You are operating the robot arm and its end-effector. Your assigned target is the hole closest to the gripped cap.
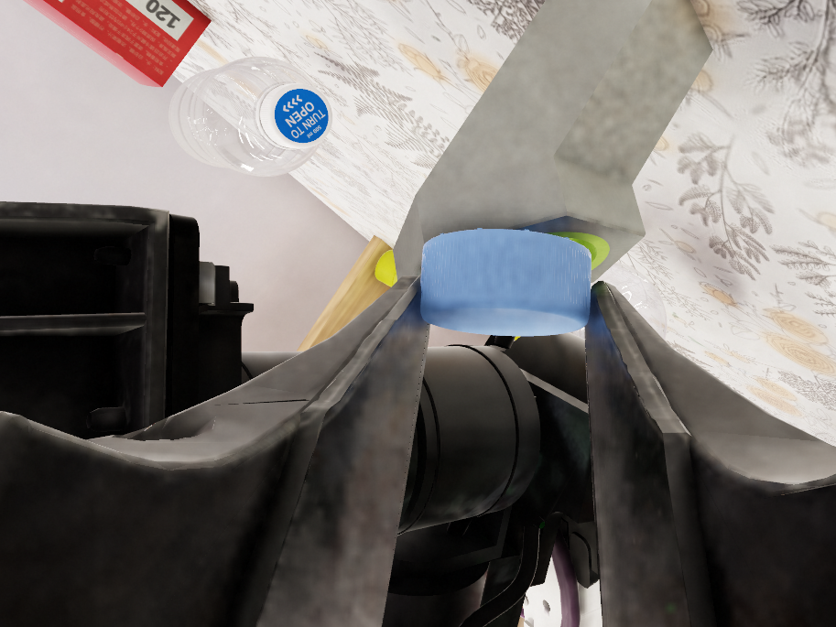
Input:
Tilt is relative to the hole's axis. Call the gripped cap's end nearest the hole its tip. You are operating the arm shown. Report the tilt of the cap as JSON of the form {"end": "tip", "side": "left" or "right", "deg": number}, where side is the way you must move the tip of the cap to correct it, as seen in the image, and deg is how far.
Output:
{"end": "tip", "side": "left", "deg": 14}
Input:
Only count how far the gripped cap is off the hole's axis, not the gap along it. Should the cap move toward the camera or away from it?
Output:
away
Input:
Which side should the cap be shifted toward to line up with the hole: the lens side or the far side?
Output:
the far side
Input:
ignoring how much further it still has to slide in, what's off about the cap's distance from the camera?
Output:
it's too close
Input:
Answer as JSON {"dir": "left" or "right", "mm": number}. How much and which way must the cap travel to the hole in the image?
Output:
{"dir": "right", "mm": 2.1}
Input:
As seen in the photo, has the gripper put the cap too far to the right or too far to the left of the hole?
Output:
It has put it too far to the left.
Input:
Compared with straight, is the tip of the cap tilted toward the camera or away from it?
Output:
The tip is tilted 4° toward the camera.
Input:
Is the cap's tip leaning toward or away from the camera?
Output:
It's leaning toward the camera.
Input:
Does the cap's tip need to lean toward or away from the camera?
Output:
It needs to lean away from the camera.
